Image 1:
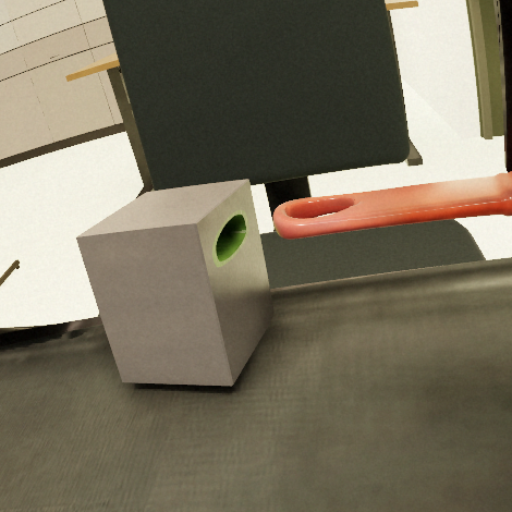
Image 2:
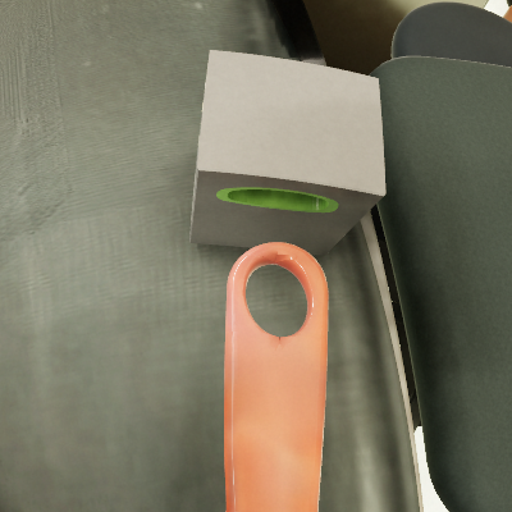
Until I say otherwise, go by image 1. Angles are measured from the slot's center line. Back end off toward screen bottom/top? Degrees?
Toward screen top, 5.1°
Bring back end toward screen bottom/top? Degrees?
Toward screen bottom, 5.1°
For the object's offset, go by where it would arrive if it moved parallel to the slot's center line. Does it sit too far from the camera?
No.
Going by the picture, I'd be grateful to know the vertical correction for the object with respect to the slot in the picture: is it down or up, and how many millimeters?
Down, 3.5 mm
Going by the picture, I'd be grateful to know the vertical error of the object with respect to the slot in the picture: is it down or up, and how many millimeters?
Up, 3.5 mm
